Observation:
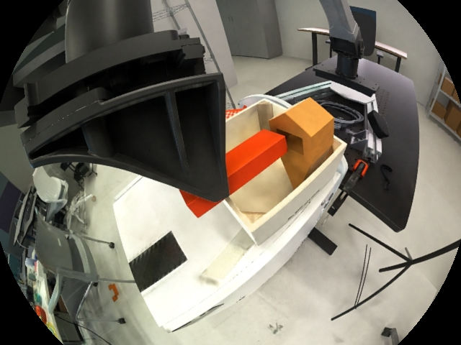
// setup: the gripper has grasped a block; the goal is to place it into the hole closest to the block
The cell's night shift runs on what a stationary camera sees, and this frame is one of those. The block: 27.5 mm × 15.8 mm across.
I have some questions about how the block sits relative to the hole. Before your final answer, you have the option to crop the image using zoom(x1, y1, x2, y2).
zoom(200, 80, 320, 200)
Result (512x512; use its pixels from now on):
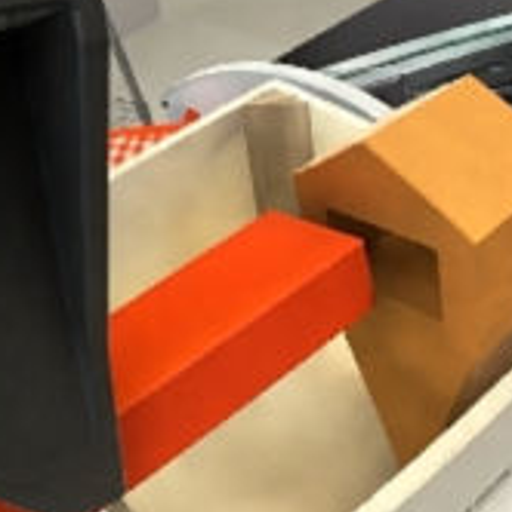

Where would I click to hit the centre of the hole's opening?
(383, 262)

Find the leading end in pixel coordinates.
(322, 254)

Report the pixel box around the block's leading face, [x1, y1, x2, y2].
[270, 208, 378, 306]

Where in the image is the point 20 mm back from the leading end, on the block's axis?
(251, 305)

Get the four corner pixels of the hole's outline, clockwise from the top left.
(324, 206), (437, 250), (443, 323), (339, 273)

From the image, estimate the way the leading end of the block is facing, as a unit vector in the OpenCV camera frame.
[0.80, -0.56, 0.21]

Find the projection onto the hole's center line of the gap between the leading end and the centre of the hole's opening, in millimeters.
6.0

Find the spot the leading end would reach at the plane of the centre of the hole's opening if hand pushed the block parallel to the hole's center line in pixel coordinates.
(342, 240)

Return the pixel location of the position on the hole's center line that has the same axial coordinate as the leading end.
(363, 277)

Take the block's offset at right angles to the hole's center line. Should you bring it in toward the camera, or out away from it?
In toward the camera

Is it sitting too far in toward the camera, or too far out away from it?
Too far out away from it

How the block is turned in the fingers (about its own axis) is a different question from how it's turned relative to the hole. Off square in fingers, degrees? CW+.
+5°

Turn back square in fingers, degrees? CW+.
-5°

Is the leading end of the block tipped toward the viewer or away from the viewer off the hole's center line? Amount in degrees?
1° away
